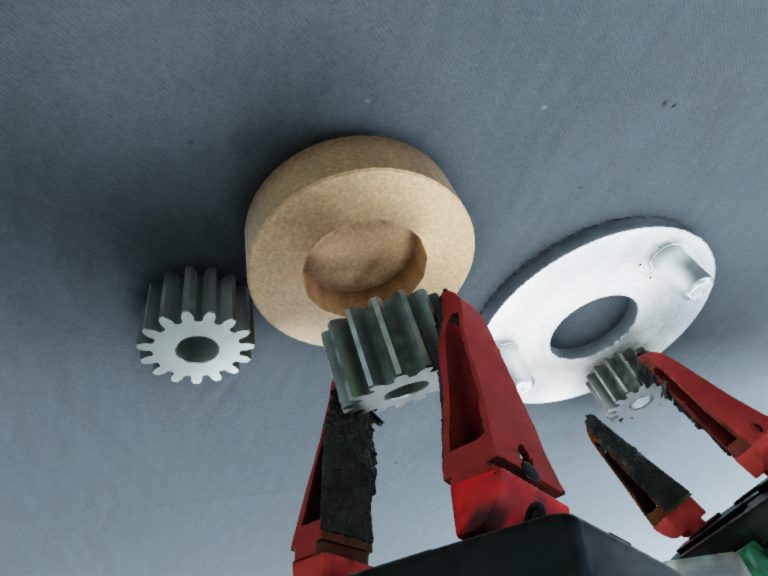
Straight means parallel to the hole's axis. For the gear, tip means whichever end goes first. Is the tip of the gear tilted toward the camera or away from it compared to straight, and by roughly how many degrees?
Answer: Toward the camera, 21°
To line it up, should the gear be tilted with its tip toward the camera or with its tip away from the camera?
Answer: Tilt it 21° with its tip away from the camera.
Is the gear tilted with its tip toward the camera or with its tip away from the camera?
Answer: It's tilted 21° with its tip toward the camera.
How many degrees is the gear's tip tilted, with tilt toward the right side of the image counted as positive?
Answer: -2°
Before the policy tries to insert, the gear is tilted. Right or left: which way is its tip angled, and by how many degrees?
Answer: Left, 2 degrees
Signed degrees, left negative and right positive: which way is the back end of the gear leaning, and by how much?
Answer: +2°
